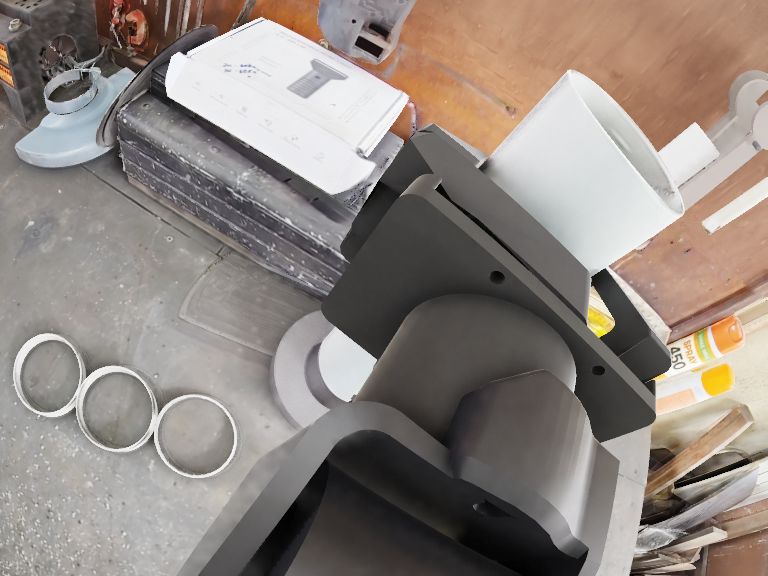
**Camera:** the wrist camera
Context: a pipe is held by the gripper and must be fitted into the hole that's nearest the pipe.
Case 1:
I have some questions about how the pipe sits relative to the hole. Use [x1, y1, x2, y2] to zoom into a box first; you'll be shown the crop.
[260, 310, 450, 500]
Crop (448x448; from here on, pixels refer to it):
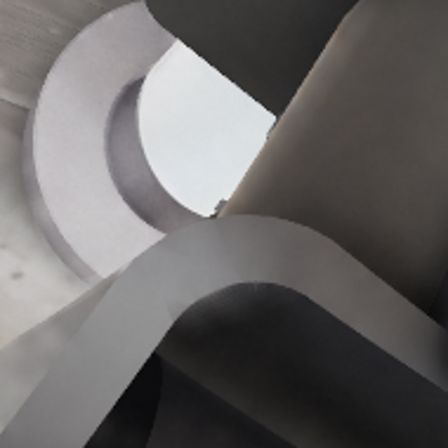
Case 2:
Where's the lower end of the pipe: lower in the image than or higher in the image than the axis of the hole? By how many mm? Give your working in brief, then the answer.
Leading end at (223, 129), hole at (195, 147)
Gap along the axis ≈ 6.5 mm
Pushed straight in, it lands at (218, 133)
Its miss has a component of 17.2 px up in the image
Scale that way ≈ 2.4 px/mm
Offset = 17.2 / 2.4 = 7.2 mm
=> higher, 7.2 mm
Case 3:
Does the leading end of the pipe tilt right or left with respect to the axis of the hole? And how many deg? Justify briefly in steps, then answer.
Leading end at (223, 129)
20 mm back along its center line: (242, 114)
If it were straight, that would be at (241, 116)
The difference has a component of 1.0 px right
At about 2.49 px/mm, that's 1.0 / 2.49 = 0.4 mm
Its back end leans asin(0.4 / 20) = 1° that way, so its leading end points left
=> left, 1°
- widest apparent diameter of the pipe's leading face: 186 px
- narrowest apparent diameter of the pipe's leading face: 163 px
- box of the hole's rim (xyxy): [104, 57, 281, 241]
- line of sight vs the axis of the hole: 23°
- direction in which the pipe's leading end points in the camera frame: [-0.43, 0.45, 0.79]
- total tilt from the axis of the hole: 2°
